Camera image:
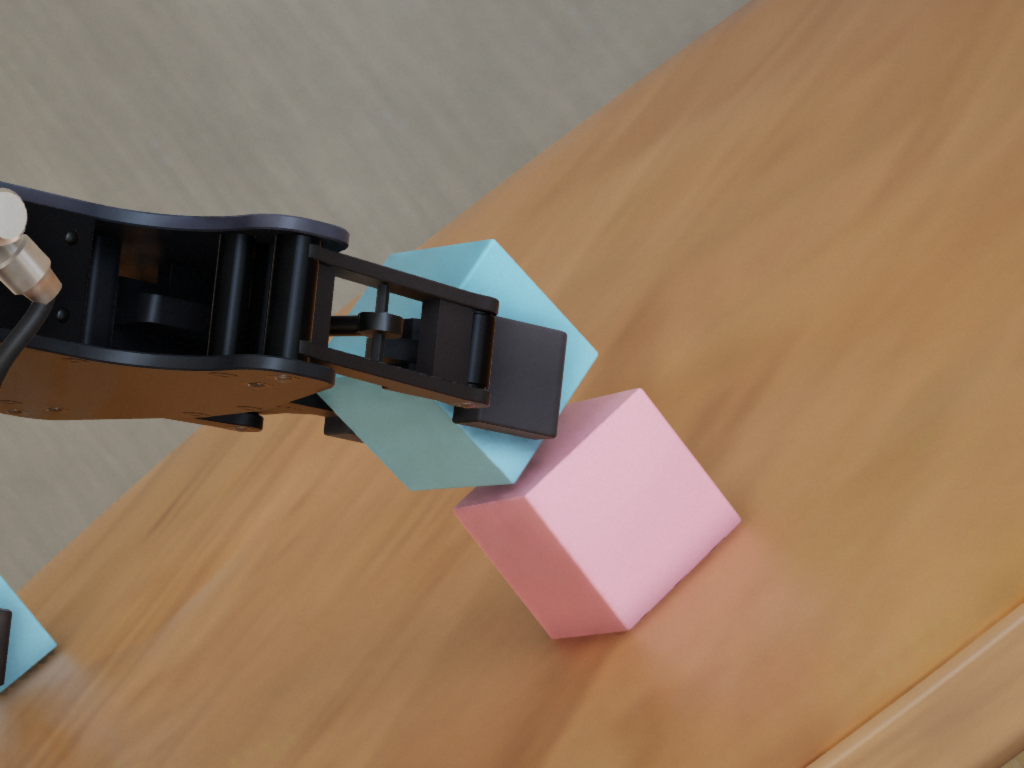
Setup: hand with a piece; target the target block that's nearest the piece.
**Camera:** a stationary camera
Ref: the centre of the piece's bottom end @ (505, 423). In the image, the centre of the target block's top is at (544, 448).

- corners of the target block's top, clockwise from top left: (448, 510), (564, 403), (642, 385), (524, 496)
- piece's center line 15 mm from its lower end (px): (451, 366)
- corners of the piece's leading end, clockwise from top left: (495, 365), (601, 353), (515, 485), (410, 492)
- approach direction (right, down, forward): [0.60, 0.78, 0.20]
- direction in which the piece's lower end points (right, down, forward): [0.62, 0.66, 0.43]
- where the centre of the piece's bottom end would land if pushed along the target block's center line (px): (527, 452)
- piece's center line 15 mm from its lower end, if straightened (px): (453, 357)
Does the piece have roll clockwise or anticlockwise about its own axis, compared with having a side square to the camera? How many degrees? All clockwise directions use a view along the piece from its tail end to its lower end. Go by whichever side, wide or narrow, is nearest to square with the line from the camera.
29° anticlockwise
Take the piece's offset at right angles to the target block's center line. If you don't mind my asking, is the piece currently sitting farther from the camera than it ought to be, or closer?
farther
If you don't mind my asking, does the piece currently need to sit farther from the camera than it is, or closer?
closer
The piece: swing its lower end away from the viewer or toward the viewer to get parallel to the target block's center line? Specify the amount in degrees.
14° toward
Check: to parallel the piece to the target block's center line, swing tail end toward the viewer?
no
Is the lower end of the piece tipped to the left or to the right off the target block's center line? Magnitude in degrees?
5° right
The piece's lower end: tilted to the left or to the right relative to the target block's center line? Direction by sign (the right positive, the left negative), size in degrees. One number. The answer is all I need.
5
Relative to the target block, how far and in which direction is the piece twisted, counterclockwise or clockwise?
It's twisted 7° counterclockwise.
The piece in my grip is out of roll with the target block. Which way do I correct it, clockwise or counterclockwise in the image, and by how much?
Clockwise, by 7°.
